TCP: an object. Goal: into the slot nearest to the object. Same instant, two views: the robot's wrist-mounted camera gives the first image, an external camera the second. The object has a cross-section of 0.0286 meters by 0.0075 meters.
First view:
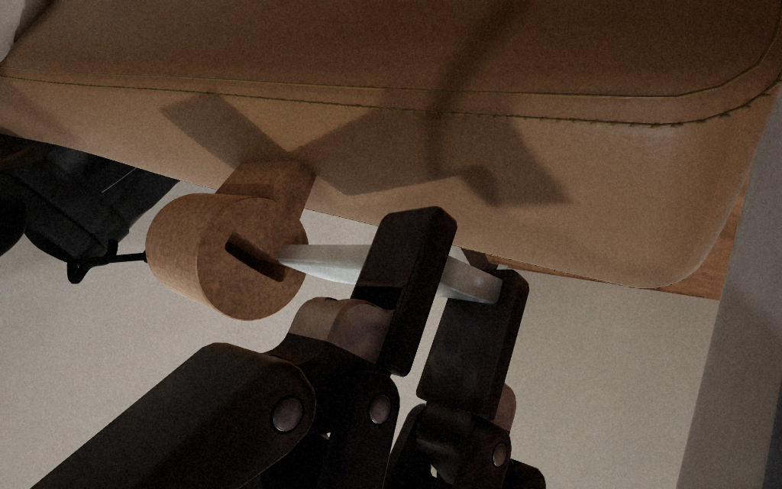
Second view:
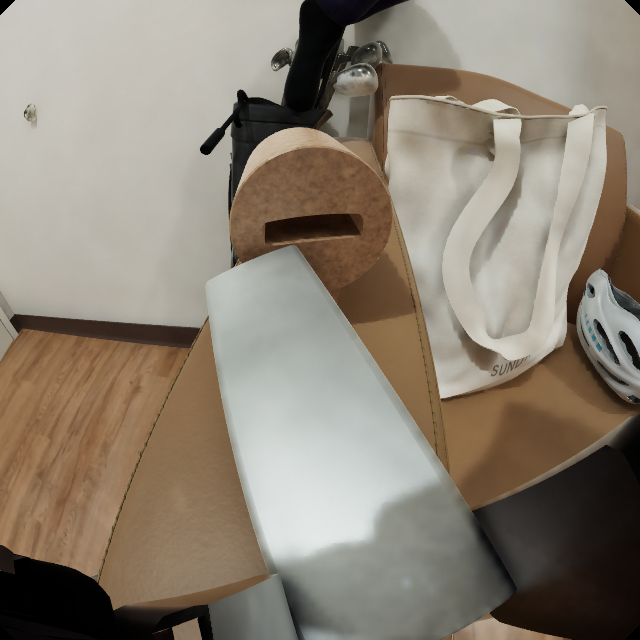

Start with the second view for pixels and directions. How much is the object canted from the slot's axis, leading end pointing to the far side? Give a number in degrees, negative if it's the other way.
1
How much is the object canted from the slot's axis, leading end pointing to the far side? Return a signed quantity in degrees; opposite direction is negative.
1
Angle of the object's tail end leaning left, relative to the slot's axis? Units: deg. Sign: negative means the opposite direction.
-13
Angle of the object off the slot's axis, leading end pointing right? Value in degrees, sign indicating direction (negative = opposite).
-13
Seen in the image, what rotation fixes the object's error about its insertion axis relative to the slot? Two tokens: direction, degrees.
clockwise 10
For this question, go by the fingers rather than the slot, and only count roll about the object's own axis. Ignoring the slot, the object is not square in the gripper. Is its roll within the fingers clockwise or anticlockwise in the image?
Anticlockwise
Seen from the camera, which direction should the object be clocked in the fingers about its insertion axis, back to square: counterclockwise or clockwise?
clockwise
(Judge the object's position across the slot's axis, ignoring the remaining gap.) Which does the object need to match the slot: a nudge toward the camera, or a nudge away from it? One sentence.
It needs a nudge toward the camera.
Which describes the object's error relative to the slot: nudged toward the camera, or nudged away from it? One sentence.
It's nudged away from the camera.
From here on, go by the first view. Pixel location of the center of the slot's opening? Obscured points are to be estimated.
(258, 259)
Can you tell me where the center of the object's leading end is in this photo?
(310, 265)
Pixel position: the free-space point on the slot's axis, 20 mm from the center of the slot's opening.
(287, 266)
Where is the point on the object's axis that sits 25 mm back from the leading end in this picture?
(339, 267)
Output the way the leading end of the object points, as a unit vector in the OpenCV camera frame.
[-0.57, 0.00, 0.82]
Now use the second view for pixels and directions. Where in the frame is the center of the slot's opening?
(313, 228)
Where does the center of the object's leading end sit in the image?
(252, 270)
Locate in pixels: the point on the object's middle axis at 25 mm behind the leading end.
(273, 325)
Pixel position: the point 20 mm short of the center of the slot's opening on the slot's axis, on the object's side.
(323, 263)
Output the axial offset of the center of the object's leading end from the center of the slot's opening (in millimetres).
5.9
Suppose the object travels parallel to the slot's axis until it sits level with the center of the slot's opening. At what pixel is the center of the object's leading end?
(253, 260)
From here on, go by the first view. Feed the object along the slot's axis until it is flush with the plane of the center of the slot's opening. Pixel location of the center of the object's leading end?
(301, 263)
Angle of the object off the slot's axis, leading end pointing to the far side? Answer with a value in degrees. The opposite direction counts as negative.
12
